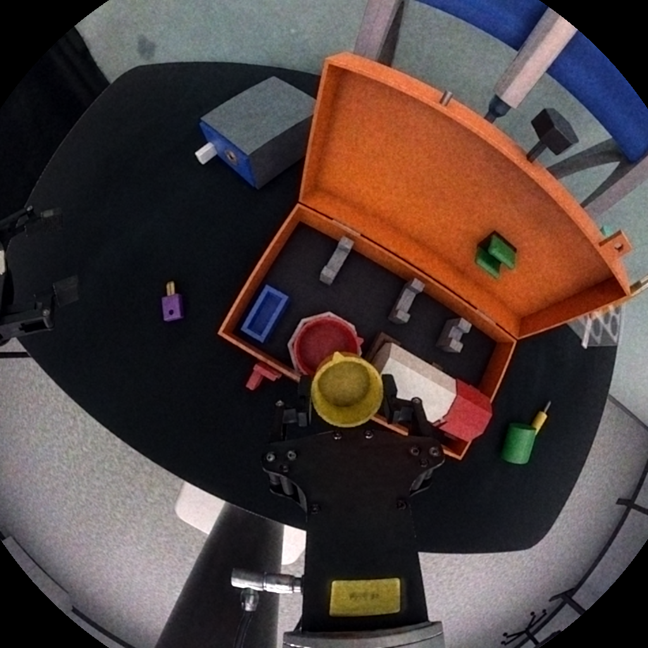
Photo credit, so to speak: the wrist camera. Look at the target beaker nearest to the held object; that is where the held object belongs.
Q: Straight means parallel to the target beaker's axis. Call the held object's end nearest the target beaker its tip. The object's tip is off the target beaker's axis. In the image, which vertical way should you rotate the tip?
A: Down

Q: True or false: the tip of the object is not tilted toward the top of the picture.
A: False

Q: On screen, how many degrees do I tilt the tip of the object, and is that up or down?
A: 2°, down

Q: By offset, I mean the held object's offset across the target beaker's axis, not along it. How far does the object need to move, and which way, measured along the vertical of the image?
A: 26 mm toward the top

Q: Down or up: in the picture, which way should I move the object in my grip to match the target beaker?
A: up

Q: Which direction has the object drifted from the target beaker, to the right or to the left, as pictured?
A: It has drifted to the right.

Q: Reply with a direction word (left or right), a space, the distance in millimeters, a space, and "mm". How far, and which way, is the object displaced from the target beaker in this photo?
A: right 13 mm

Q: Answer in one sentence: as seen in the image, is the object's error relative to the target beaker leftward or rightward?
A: Its error is rightward.

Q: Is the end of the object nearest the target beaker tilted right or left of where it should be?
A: right
